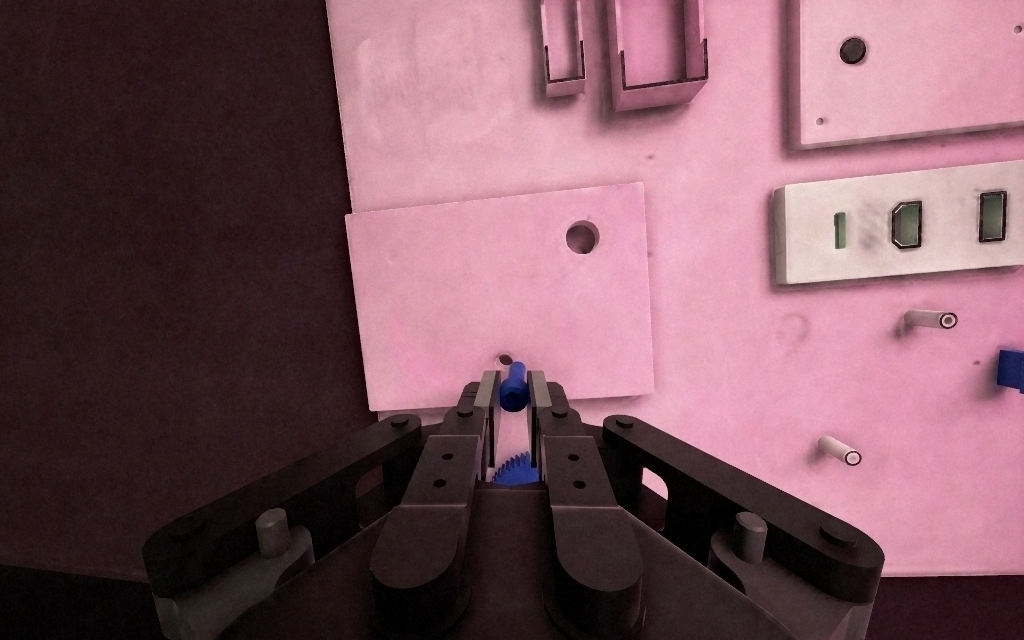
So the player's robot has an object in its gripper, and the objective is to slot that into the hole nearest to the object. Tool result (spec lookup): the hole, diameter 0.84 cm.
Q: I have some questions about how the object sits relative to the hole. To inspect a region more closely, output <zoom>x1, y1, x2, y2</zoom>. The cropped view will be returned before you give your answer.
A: <zoom>460, 300, 560, 400</zoom>
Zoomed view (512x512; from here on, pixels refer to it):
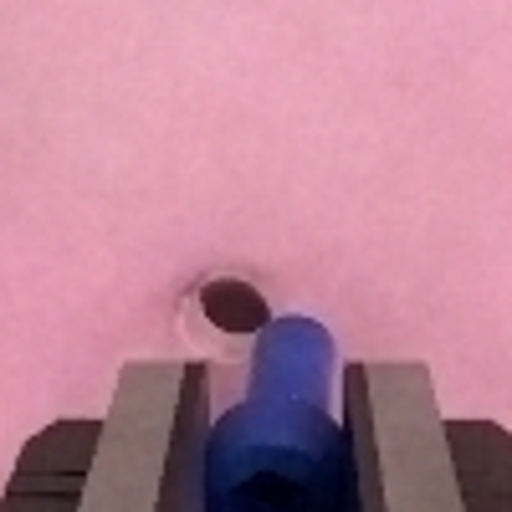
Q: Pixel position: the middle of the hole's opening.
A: [227, 321]
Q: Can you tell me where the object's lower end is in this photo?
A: [295, 349]
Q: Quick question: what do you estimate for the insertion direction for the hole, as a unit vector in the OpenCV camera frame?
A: [0.08, -0.10, 0.99]
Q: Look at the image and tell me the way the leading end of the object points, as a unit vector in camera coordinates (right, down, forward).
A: [0.09, -0.35, 0.93]
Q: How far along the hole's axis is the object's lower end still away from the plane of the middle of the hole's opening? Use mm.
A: Can't tell exactly when looking along the axis: about 12 to 32 mm. A look from the side would help.
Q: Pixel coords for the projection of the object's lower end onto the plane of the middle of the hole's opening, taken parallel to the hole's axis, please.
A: [304, 315]
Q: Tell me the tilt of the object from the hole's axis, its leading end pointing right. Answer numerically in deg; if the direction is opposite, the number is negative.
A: 1
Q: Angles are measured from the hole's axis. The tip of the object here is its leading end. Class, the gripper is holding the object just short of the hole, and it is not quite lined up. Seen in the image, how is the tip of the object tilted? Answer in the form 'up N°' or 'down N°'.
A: up 15°
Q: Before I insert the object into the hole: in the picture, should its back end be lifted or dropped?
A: Lifted
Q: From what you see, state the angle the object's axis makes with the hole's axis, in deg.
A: 15 degrees
